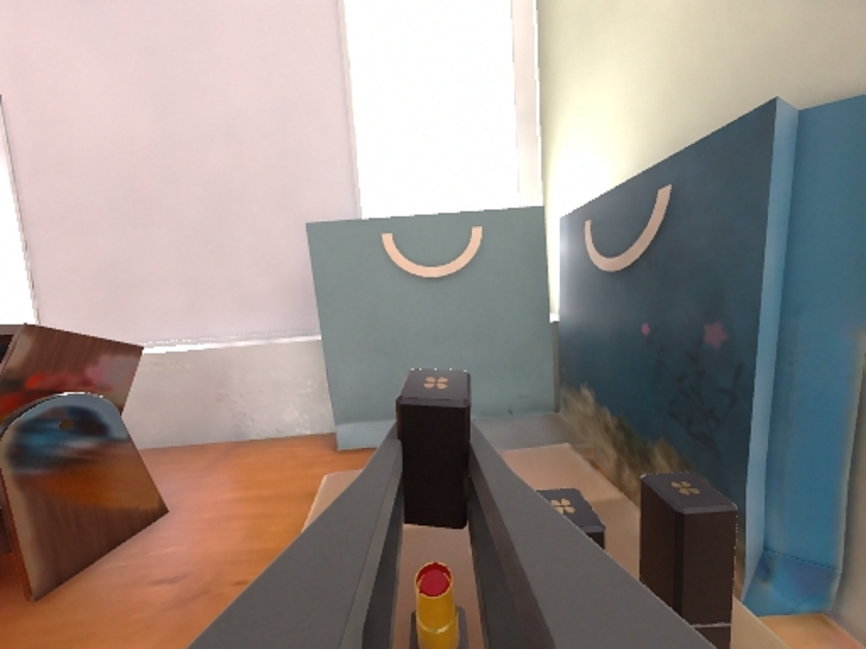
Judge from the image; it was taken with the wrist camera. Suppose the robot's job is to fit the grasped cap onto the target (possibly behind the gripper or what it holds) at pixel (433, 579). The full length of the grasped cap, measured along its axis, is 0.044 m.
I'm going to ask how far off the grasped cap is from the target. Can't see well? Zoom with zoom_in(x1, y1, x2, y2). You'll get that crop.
zoom_in(290, 350, 570, 630)
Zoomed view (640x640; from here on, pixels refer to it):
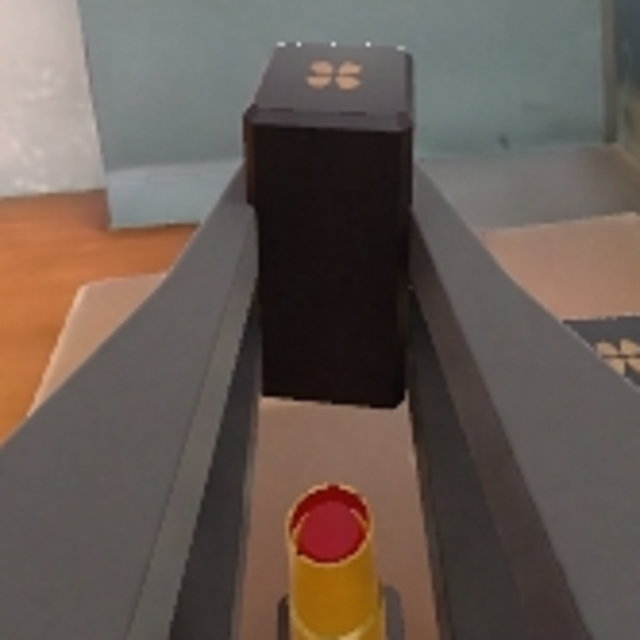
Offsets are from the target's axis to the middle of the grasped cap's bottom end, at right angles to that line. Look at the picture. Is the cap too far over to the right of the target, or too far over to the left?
right
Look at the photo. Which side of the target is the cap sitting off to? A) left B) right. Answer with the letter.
B
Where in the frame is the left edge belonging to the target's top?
[285, 528]
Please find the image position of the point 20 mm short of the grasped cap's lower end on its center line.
[335, 227]
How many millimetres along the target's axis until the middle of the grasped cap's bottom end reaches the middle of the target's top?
28.6 mm
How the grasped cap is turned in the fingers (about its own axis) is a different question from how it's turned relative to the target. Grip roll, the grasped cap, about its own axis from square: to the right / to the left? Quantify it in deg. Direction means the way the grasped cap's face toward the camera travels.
7° left
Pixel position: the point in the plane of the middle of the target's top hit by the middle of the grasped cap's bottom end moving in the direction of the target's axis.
[349, 510]
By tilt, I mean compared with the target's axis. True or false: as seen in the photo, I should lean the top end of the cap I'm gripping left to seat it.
True
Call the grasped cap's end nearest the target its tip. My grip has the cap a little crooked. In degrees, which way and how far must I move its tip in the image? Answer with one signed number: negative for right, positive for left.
-3°
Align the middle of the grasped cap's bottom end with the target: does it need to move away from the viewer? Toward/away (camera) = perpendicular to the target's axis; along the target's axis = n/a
No
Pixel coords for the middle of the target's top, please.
[329, 523]
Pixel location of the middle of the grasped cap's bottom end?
[335, 339]
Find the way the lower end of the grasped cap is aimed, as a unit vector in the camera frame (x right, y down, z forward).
[0.01, 0.95, 0.30]
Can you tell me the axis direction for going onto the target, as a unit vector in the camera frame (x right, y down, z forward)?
[0.07, 0.99, 0.12]
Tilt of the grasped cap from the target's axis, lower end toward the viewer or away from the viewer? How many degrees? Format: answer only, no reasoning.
11° away
